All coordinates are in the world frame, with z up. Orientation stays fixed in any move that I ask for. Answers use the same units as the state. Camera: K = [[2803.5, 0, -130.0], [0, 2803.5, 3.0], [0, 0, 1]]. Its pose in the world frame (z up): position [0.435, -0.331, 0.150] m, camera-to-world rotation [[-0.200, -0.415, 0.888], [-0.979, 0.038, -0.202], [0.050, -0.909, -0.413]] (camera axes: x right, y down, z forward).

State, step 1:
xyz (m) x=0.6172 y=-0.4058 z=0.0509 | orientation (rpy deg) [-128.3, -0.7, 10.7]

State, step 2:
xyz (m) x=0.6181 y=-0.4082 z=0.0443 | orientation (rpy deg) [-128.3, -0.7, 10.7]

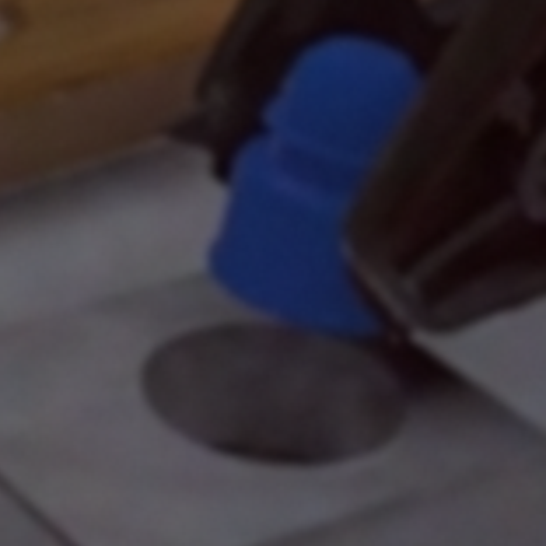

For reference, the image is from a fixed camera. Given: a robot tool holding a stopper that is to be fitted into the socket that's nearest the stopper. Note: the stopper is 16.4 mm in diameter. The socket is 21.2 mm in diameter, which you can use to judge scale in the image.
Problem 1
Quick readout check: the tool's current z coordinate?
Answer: 0.0443
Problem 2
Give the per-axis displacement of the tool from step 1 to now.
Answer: x=0.0009 y=-0.0024 z=-0.0066
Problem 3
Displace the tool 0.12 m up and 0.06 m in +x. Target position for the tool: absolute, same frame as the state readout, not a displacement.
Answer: x=0.6781 y=-0.4082 z=0.1643
